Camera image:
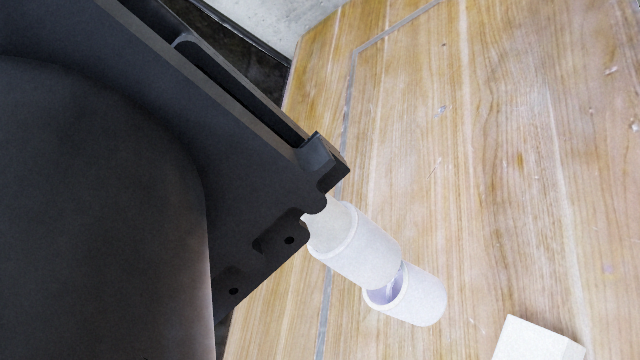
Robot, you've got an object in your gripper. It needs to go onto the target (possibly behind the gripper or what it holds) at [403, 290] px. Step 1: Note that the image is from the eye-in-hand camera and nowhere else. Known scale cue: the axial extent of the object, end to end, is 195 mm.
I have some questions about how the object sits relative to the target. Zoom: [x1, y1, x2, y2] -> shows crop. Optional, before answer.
[280, 170, 470, 360]
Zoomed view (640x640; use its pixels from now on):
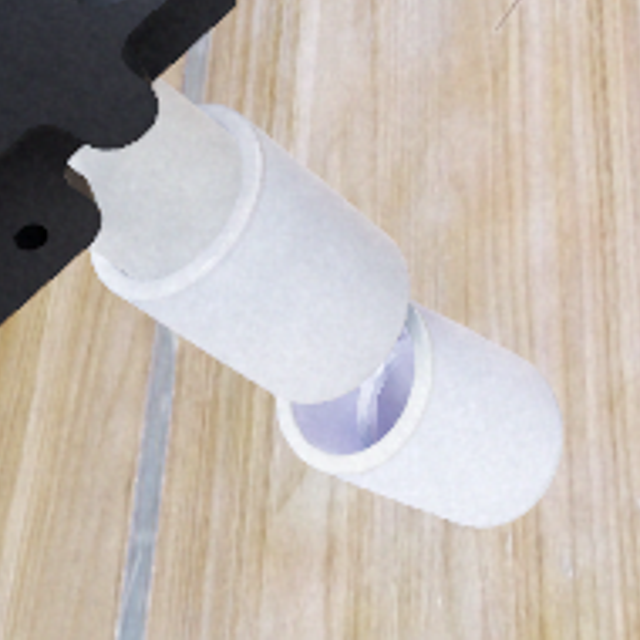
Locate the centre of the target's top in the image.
[416, 405]
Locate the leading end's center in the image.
[326, 310]
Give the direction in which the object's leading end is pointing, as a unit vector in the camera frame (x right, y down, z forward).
[0.64, 0.52, 0.57]
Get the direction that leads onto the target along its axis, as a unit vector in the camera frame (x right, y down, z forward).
[0.70, 0.42, 0.57]
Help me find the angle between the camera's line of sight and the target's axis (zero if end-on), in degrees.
38
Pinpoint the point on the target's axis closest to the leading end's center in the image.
[314, 359]
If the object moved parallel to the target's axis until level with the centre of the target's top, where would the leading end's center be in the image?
[427, 359]
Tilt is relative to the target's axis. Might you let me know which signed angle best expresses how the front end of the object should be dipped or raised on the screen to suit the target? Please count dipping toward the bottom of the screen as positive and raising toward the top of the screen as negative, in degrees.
-7°
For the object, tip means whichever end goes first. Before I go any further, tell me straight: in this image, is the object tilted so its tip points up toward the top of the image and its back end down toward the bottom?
No
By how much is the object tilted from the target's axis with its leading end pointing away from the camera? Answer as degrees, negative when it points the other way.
1
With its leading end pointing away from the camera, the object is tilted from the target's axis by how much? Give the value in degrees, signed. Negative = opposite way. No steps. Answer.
1
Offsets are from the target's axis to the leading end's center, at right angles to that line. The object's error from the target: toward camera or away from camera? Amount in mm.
Away from camera, 1.7 mm.
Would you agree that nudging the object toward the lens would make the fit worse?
No
